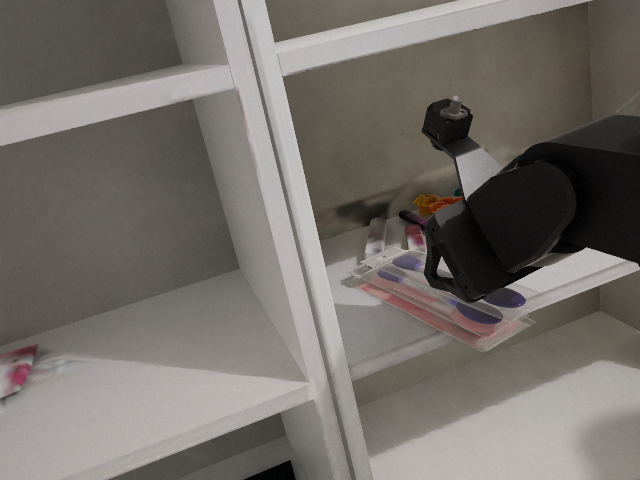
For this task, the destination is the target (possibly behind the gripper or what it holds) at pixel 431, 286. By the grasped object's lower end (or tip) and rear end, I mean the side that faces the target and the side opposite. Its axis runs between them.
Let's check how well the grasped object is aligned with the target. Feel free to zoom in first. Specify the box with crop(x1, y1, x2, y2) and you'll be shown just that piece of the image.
crop(310, 150, 600, 440)
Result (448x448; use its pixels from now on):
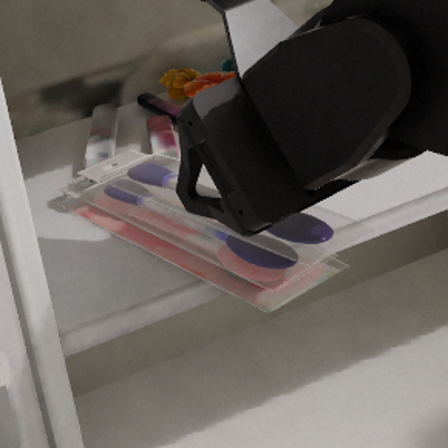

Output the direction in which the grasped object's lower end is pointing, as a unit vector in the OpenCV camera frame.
[0.22, 0.92, 0.34]

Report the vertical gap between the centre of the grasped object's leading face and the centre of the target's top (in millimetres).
2.9

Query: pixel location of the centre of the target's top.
[187, 210]

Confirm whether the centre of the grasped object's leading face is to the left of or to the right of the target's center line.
right

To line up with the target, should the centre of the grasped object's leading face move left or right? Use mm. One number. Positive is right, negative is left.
-8.5

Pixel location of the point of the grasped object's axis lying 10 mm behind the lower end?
[198, 183]

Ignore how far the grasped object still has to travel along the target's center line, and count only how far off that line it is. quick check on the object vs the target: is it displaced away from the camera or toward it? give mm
away from the camera, 5.4 mm

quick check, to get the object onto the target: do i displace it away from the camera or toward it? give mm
toward the camera, 5.4 mm

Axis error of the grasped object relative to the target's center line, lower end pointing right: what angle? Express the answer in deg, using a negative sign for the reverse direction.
1

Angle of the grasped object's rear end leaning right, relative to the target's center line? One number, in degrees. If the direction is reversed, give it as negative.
-1

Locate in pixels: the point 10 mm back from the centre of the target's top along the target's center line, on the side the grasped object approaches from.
[185, 194]

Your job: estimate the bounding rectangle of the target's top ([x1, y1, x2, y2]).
[102, 175, 289, 254]

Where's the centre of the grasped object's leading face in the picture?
[201, 199]

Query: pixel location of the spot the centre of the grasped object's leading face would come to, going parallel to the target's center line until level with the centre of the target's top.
[202, 204]

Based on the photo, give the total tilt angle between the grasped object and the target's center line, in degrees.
1
